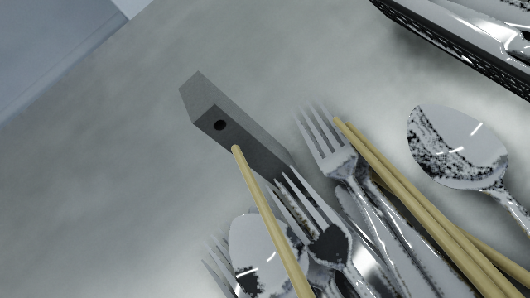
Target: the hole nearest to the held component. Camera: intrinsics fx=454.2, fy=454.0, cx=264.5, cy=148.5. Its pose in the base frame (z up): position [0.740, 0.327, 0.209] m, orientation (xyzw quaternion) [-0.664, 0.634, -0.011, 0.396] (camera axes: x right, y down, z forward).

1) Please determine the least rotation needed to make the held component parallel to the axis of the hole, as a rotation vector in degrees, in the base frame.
[-4, 5, 2]
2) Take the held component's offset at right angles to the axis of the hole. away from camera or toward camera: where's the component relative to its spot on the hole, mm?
away from camera, 5.6 mm
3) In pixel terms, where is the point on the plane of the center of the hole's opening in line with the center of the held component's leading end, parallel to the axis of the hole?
(227, 131)
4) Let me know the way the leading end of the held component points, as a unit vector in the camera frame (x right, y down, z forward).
[-0.37, -0.68, 0.64]
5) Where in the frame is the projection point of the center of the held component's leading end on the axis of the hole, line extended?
(227, 140)
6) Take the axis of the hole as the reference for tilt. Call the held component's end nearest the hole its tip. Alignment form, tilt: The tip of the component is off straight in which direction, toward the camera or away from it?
The tip is off straight by 6.4° toward the camera.
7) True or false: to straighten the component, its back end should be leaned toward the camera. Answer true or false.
true
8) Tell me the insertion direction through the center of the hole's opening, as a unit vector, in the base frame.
[0.81, 0.59, 0.00]
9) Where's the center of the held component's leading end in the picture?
(234, 146)
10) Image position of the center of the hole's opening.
(220, 125)
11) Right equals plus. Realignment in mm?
-1.7 mm
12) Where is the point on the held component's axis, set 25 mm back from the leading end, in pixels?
(252, 184)
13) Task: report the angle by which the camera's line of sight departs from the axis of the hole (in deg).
38.8
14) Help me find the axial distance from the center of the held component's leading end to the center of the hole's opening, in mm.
12.2
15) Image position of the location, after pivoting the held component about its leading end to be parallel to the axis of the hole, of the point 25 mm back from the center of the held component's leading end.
(251, 181)
